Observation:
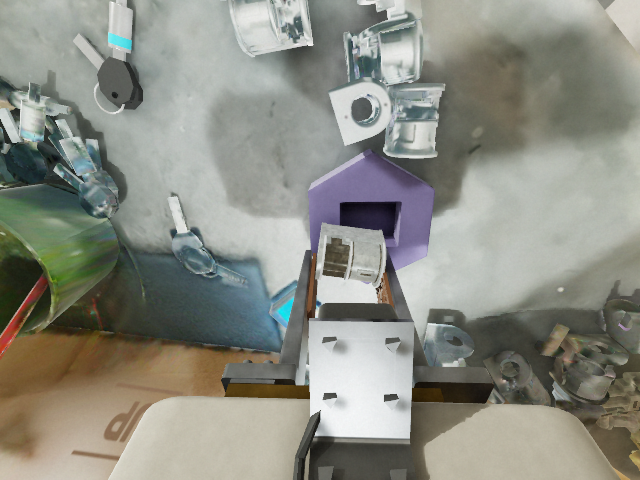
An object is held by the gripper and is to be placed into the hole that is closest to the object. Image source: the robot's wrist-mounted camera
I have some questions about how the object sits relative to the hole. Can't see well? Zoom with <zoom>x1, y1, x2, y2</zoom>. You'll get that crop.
<zoom>280, 160, 450, 330</zoom>
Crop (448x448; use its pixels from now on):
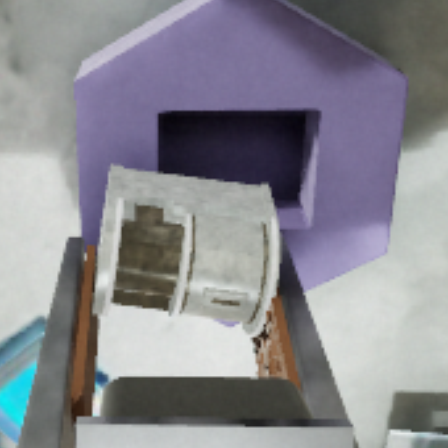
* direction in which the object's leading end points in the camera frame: [0.05, -0.53, 0.85]
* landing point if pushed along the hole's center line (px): [178, 215]
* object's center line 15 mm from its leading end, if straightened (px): [180, 252]
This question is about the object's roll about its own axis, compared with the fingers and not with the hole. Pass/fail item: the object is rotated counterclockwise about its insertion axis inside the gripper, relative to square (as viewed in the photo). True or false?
False
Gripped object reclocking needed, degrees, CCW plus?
+8.8°
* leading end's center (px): [179, 224]
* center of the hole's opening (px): [236, 170]
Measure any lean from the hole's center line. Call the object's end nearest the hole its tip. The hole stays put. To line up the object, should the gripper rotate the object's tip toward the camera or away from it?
Rotate the tip 9.2° away from the camera.
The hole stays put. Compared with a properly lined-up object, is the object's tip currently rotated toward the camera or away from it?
The tip is rotated 9.2° toward the camera.
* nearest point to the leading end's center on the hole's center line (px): [238, 179]
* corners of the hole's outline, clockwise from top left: [157, 110], [321, 109], [311, 228], [157, 227]
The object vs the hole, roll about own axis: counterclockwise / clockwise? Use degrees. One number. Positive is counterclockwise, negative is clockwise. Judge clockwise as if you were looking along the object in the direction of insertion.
-9.0
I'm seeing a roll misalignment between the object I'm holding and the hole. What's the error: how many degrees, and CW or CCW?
9.0° CW
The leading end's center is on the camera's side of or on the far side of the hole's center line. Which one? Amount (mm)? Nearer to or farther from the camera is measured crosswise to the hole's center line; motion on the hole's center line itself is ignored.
9 mm to the far side
